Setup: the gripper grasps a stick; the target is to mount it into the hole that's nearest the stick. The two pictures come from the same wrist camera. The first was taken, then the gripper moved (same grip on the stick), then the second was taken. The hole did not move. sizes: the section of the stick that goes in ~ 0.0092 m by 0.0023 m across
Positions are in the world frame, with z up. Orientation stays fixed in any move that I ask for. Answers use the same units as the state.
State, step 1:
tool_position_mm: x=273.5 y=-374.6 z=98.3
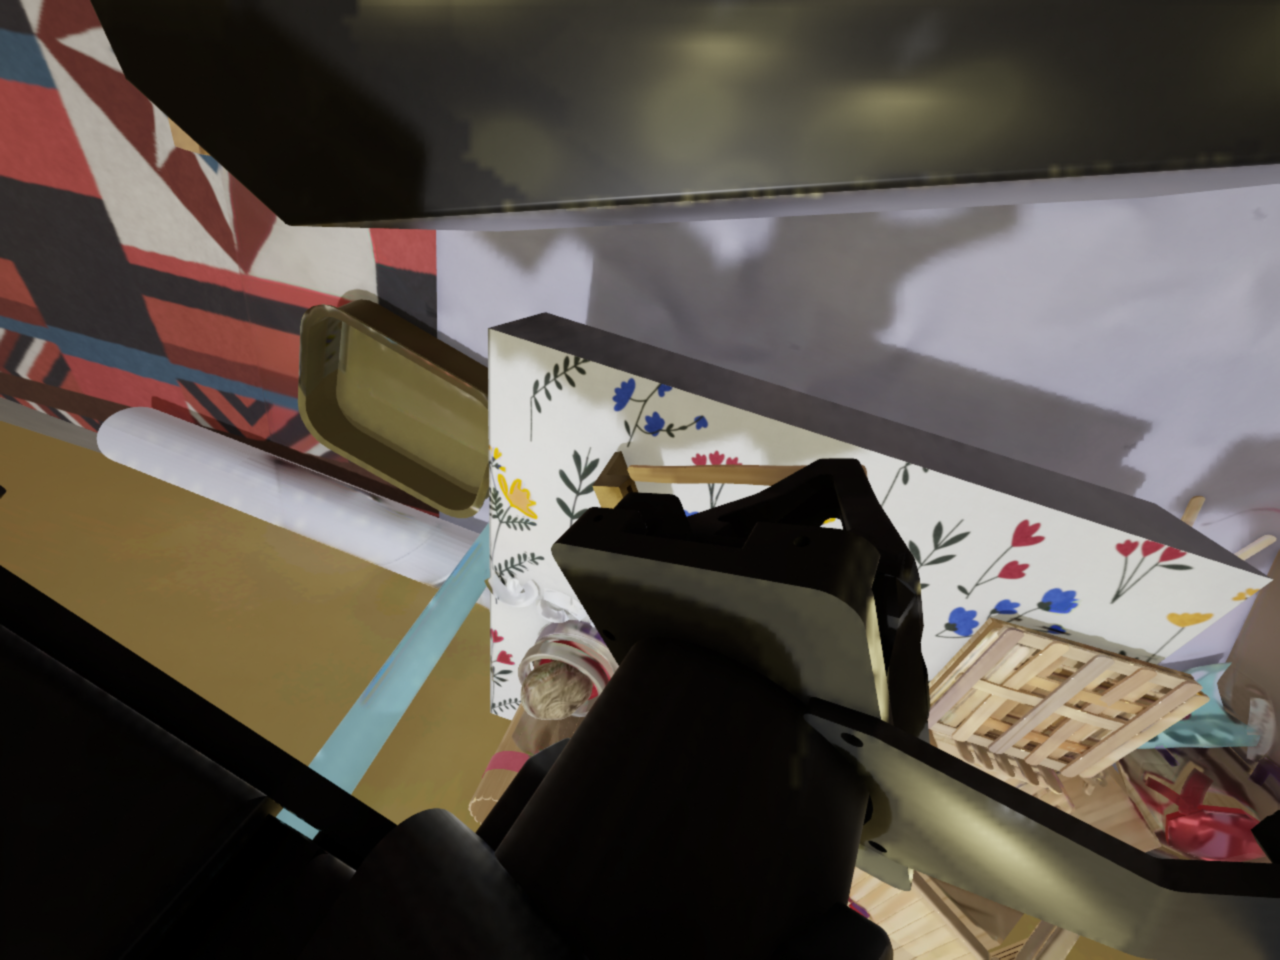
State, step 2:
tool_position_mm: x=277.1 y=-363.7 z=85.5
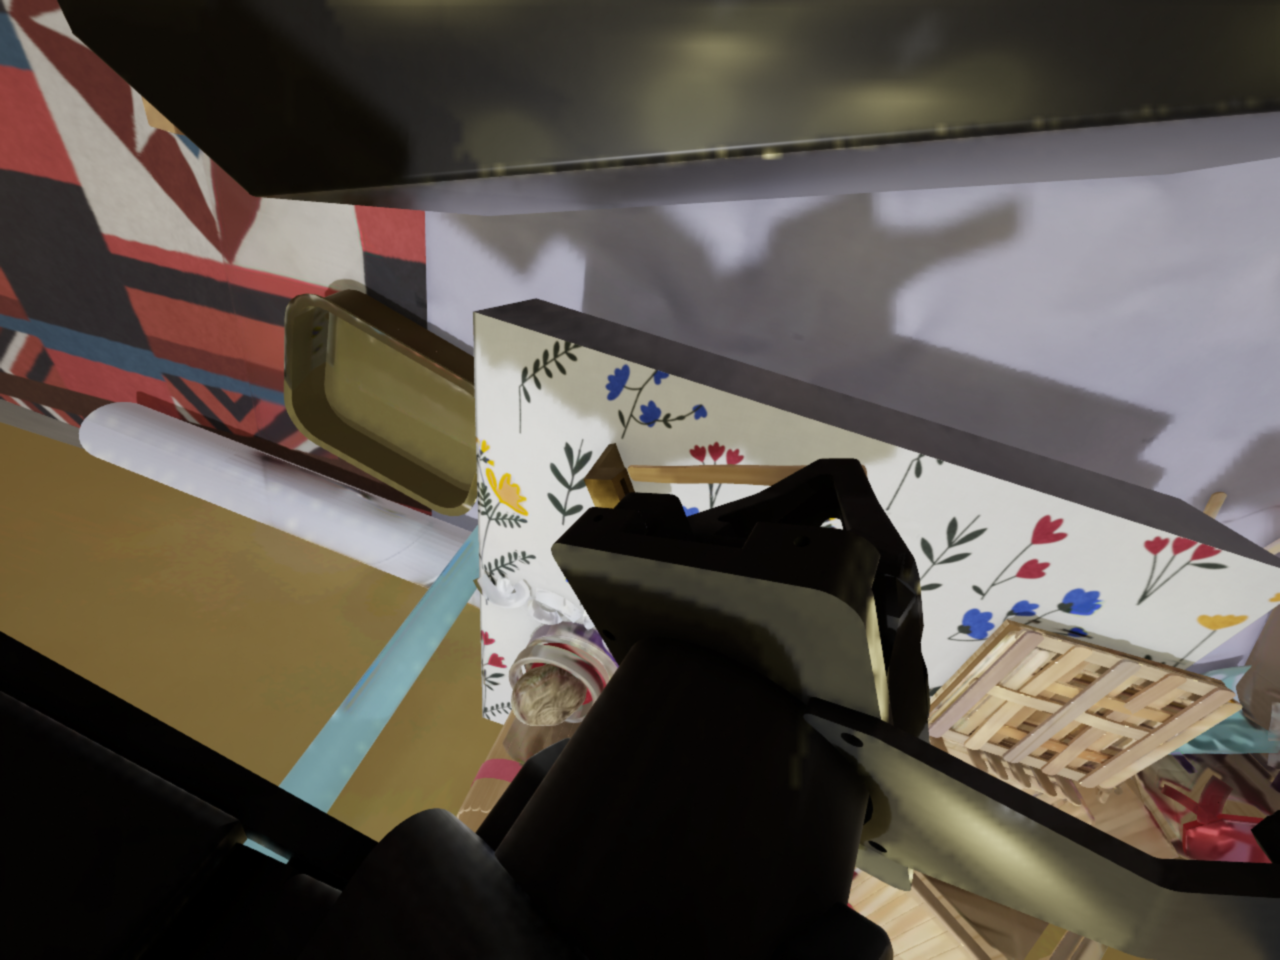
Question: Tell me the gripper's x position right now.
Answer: 277.1
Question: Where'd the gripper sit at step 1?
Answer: x=273.5 y=-374.6 z=98.3
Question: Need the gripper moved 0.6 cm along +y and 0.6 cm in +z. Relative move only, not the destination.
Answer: x=0.0 y=6.0 z=6.0
